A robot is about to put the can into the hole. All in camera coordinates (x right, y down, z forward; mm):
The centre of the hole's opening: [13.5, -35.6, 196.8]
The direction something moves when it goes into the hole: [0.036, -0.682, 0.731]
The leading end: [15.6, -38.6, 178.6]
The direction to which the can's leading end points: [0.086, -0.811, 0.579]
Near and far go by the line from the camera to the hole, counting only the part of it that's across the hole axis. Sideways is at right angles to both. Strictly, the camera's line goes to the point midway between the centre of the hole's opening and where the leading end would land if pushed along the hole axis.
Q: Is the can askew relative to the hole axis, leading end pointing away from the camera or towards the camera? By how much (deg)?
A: towards, 11°
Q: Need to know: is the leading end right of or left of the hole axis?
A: right
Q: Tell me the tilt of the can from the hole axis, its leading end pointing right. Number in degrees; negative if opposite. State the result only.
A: 4
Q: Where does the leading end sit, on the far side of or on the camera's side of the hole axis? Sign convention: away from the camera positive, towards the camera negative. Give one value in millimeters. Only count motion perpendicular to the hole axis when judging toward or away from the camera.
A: -14.4
